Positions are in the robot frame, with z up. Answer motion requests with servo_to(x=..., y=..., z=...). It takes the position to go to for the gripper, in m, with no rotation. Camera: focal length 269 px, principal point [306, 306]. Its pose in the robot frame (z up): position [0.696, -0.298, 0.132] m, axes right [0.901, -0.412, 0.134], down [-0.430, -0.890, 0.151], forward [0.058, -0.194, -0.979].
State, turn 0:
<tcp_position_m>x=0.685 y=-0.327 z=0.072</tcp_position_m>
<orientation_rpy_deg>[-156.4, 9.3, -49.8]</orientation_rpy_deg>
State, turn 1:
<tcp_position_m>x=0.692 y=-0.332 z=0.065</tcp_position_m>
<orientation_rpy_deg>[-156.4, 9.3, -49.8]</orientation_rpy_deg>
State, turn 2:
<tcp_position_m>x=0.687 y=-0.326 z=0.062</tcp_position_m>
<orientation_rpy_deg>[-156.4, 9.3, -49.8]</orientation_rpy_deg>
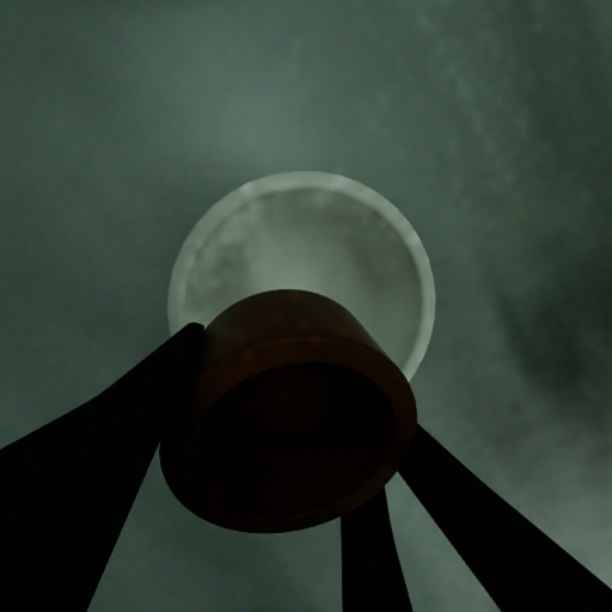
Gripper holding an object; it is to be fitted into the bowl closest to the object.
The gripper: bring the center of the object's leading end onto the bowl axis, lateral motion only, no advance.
servo_to(x=0.701, y=-0.320, z=0.062)
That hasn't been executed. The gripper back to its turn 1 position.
servo_to(x=0.692, y=-0.332, z=0.065)
